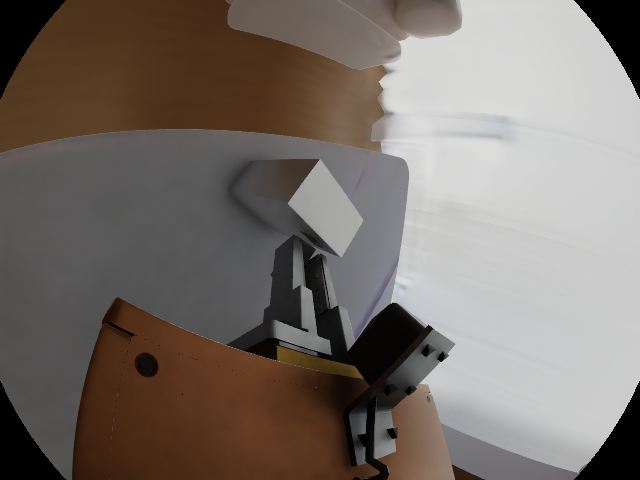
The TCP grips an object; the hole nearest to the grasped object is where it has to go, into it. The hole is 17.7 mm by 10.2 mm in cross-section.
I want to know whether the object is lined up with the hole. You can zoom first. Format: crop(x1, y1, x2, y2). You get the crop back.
crop(250, 200, 350, 300)
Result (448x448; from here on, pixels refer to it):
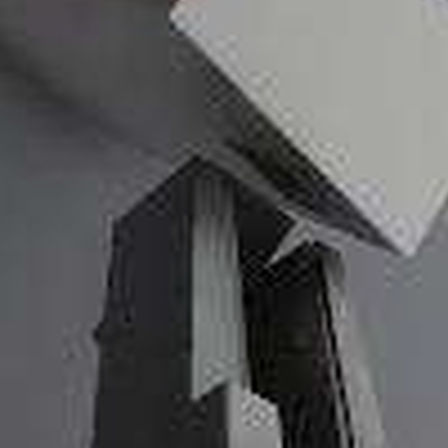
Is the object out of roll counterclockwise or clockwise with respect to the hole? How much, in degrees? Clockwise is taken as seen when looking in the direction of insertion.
9° counterclockwise
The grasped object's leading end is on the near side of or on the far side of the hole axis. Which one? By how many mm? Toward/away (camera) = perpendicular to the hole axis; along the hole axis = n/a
Can't tell exactly from this view: somewhere between 5 mm to the near side and 8 mm to the far side. A closer look or another angle would help.
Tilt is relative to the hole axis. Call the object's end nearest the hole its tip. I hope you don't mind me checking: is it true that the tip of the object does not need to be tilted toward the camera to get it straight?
Yes
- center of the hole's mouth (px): (281, 179)
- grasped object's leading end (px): (257, 192)
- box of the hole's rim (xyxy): [223, 138, 330, 215]
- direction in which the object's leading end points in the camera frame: [0.56, -0.83, 0.06]
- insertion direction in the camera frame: [0.52, -0.82, 0.22]
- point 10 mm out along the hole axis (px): (241, 241)
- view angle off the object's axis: 89°
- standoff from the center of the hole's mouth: 4 mm
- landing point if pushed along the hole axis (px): (271, 170)
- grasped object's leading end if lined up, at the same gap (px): (266, 201)
